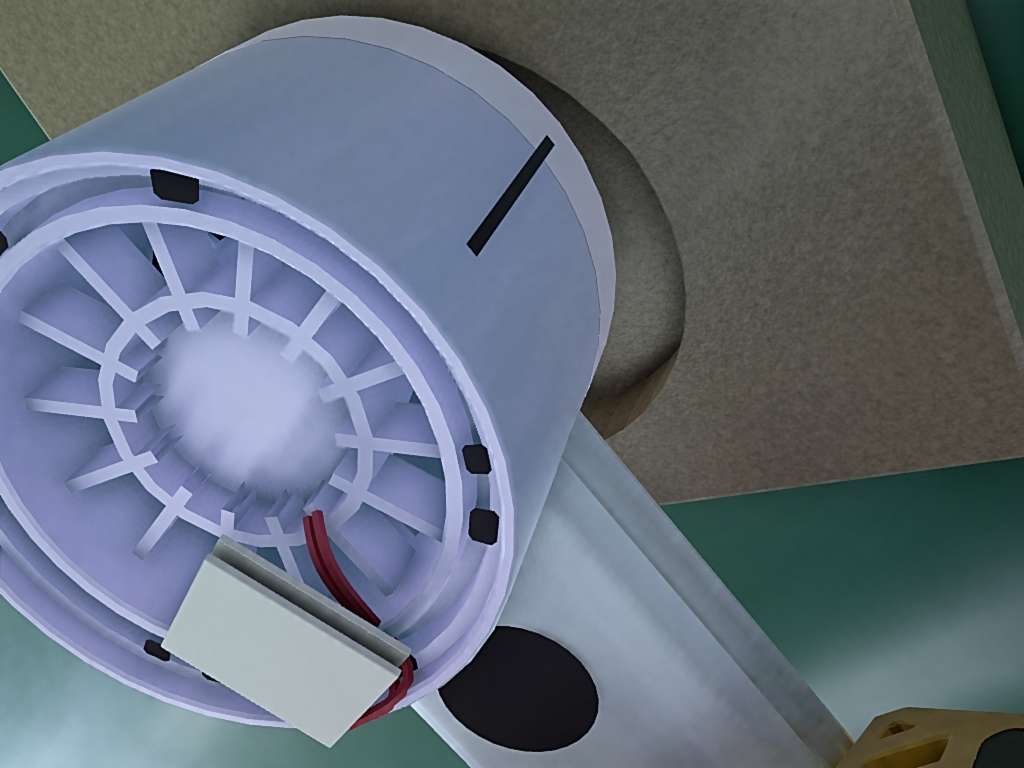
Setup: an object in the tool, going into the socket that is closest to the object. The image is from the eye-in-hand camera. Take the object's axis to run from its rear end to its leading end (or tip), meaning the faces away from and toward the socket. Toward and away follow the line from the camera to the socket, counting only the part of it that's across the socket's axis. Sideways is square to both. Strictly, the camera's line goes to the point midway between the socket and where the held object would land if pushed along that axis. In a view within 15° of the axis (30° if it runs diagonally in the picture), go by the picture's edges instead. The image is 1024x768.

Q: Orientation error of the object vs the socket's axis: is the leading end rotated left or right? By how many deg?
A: 1° left
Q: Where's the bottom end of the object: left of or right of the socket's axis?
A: left
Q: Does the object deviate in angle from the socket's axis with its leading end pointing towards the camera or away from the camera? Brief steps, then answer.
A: If it were straight, the object would be seen about 43° from end-on
It's seen about 31° from end-on
Its rear end leans 43 - 31 = 12° towards the camera, so its leading end points away from the camera
Answer: away
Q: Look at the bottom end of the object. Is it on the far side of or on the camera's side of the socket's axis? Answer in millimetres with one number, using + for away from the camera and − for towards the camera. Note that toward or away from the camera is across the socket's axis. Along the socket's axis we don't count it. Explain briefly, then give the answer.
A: Leading end at [384, 256], socket at [452, 272]
Gap along the axis ≈ 11.2 mm
Pushed straight in, it lands at [420, 217]
Its miss has a component of 19.8 px towards the camera
Scale that way ≈ 5.31 px/mm
Offset = 19.8 / 5.31 = 3.7 mm
Answer: -3.7
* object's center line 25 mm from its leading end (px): [310, 340]
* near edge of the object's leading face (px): [528, 83]
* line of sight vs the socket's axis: 41°
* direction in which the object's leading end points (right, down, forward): [0.24, -0.48, 0.84]
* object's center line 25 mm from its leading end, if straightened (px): [287, 361]
